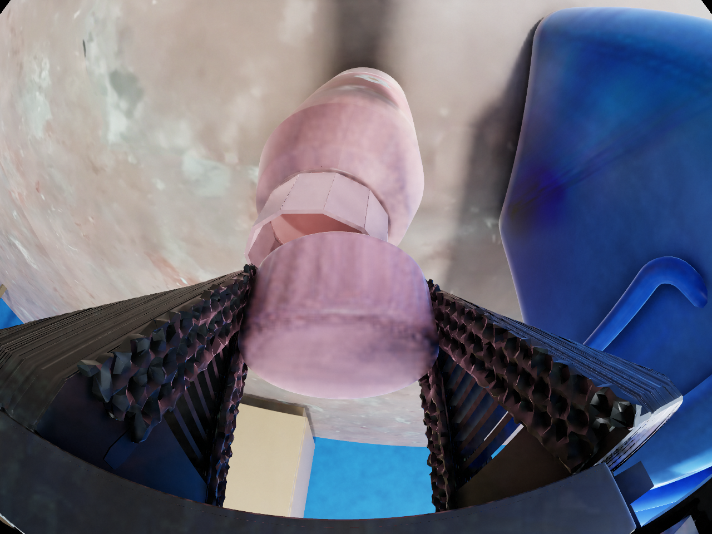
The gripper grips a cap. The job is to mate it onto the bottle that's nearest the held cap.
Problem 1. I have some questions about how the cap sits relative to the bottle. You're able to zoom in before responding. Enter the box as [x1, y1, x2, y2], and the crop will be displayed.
[90, 130, 430, 470]
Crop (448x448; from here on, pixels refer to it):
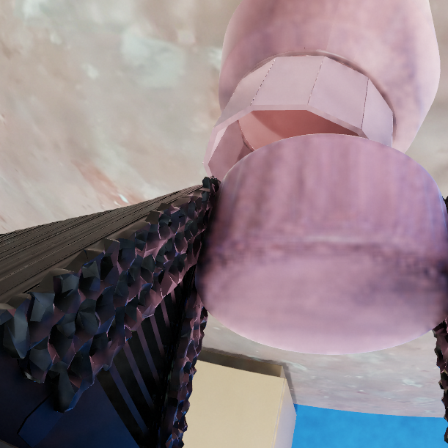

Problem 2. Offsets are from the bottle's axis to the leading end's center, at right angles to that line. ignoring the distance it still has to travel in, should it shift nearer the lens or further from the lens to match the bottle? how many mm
nearer the lens, 1.2 mm

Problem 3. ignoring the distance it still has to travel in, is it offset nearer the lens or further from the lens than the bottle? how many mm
further from the lens, 1.2 mm

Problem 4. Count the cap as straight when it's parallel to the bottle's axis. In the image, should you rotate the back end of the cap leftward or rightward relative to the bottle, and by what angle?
Leftward, 6°

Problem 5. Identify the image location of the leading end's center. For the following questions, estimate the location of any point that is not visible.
(329, 216)

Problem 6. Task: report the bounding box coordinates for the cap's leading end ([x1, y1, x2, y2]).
[219, 128, 439, 272]

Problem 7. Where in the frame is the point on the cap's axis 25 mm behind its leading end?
(326, 312)

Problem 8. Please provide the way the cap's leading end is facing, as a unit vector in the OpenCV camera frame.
[-0.01, -0.72, 0.70]

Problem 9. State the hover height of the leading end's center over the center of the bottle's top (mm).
6.5 mm

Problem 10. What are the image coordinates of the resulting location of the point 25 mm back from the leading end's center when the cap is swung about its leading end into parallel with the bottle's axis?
(312, 310)

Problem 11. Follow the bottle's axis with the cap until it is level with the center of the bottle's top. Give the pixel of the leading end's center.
(333, 196)
